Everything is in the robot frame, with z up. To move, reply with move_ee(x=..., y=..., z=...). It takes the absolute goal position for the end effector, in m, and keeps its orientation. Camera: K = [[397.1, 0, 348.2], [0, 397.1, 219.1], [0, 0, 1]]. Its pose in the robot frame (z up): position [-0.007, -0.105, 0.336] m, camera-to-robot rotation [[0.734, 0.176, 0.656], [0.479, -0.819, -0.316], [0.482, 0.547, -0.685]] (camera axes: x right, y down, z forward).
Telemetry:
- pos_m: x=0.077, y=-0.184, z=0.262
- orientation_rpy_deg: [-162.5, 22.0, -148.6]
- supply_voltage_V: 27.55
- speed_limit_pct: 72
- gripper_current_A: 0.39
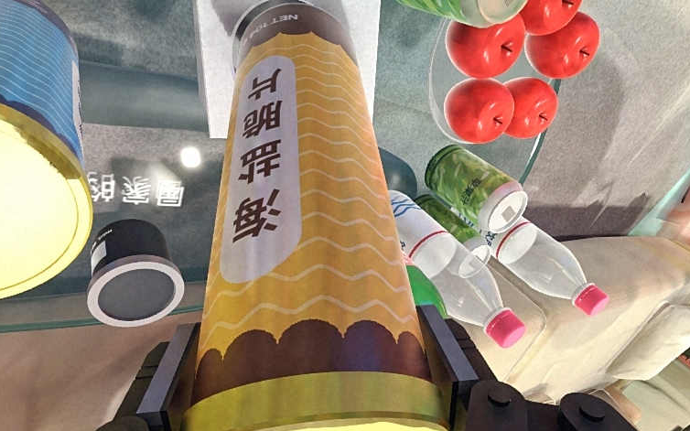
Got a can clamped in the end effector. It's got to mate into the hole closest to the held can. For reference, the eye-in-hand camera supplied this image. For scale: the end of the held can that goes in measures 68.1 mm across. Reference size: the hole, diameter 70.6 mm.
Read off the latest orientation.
[-162.5, 22.0, -148.6]
